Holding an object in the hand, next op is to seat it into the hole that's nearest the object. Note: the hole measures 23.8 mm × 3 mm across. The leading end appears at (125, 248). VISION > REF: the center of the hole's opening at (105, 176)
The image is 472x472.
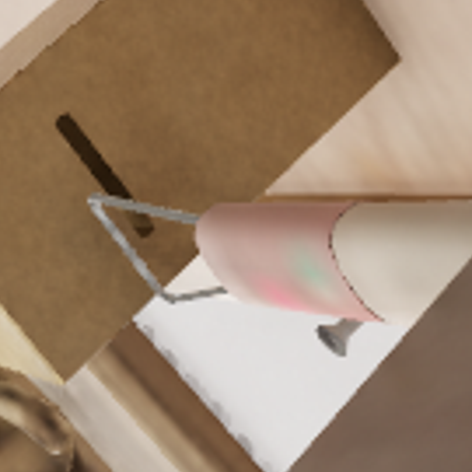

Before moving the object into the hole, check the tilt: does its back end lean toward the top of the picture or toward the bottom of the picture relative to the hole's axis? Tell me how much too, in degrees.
0°

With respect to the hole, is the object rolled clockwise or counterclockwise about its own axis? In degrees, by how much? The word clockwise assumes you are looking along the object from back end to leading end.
0°

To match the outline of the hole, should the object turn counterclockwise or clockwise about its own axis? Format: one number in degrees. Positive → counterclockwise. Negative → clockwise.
0

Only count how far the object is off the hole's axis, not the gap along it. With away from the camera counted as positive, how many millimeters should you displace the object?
-2.8 mm

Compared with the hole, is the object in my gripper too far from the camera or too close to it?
It's too far from the camera.

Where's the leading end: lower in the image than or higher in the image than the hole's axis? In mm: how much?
Lower, 11.1 mm

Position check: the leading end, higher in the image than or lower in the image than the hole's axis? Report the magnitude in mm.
Lower, 11.1 mm
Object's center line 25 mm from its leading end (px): (201, 253)
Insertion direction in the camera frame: [-0.40, -0.07, 0.91]
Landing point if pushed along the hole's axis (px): (120, 248)
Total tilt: 1°
